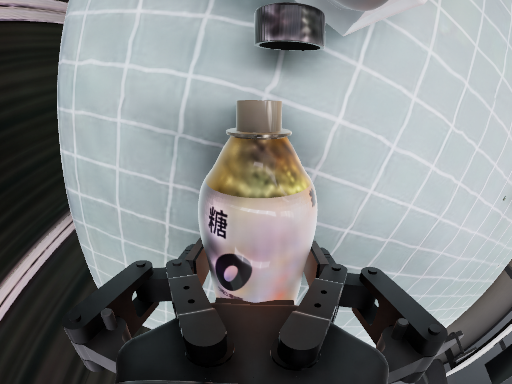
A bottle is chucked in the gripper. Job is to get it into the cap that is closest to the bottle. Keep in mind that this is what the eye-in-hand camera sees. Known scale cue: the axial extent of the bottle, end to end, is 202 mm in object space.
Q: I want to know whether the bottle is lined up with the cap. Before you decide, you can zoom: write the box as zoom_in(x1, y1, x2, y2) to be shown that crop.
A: zoom_in(140, 0, 400, 260)
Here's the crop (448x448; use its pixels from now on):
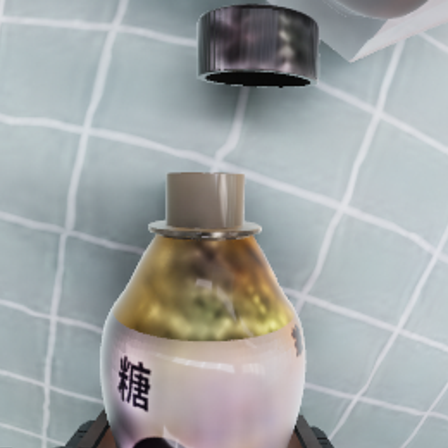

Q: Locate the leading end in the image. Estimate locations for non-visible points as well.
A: (205, 172)

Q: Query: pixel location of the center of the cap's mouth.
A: (257, 79)

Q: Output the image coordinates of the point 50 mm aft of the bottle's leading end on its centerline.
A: (204, 338)

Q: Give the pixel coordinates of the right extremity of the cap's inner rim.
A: (310, 83)

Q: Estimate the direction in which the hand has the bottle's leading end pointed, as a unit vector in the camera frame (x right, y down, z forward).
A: [0.00, -0.92, -0.39]

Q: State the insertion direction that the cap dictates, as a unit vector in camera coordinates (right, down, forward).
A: [0.00, -0.87, -0.49]

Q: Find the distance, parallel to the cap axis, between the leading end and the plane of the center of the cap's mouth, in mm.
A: 26.6 mm

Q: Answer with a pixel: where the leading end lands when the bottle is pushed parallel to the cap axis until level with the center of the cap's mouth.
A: (205, 79)

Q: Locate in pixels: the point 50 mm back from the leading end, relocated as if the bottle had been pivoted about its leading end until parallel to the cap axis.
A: (204, 330)

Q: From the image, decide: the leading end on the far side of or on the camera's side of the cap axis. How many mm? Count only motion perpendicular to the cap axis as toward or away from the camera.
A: Hard to tell from this view: probably between 9.0 mm to the camera's side and 4.0 mm to the far side. I'd look again from closer, or from another side.

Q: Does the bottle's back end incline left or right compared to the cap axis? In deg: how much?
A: 0 degrees

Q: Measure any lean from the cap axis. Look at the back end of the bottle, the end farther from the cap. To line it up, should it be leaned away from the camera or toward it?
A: Away

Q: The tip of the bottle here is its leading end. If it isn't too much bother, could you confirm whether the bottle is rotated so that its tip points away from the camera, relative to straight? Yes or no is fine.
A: Yes

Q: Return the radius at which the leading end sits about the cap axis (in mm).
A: 13.8 mm

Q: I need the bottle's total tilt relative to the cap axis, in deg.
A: 6 degrees
